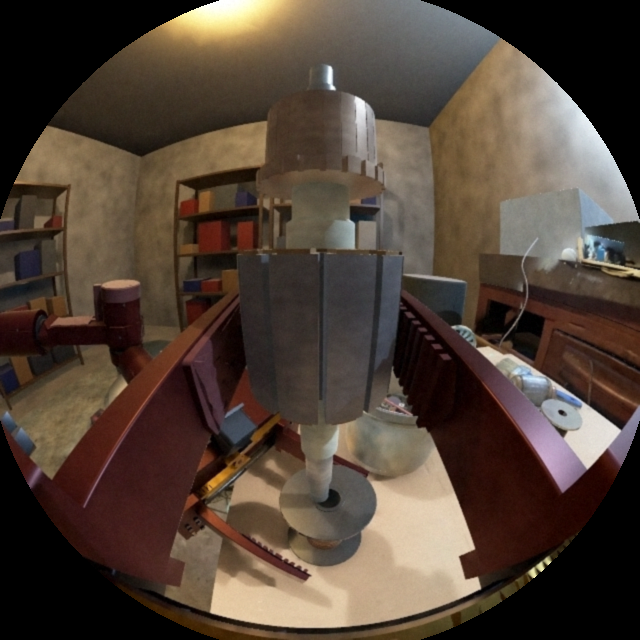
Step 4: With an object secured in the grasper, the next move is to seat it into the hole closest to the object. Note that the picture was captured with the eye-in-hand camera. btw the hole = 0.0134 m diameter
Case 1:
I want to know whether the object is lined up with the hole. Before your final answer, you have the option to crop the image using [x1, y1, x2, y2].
[280, 460, 380, 560]
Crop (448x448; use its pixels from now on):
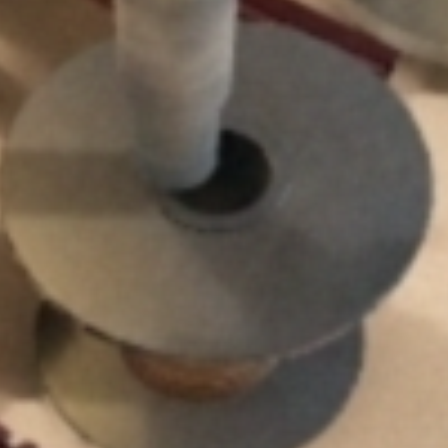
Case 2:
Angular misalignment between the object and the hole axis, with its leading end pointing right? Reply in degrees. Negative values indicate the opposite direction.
0.6
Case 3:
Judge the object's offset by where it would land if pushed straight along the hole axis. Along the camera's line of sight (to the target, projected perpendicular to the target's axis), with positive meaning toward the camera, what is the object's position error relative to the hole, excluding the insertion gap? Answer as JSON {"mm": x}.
{"mm": 2.0}
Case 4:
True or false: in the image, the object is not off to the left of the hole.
False
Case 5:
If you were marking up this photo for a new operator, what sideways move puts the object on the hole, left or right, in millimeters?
Right, 5.2 mm
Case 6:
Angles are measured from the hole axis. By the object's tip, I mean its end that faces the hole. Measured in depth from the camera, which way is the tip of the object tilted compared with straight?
Away from the camera
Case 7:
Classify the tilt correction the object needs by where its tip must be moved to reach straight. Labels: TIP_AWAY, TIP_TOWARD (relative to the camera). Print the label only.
TIP_TOWARD
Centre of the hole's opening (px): (216, 170)
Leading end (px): (174, 159)
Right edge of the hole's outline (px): (271, 172)
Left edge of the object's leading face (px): (133, 157)
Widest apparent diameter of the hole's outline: 109 px
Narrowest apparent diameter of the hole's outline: 85 px
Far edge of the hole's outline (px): (218, 128)
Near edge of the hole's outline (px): (214, 214)
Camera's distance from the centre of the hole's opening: 14.4 cm
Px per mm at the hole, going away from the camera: 6.2
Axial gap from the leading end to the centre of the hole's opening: 5.6 mm
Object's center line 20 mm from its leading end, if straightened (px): (177, 71)
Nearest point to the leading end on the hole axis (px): (218, 149)
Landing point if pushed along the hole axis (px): (174, 180)
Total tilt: 2.8°
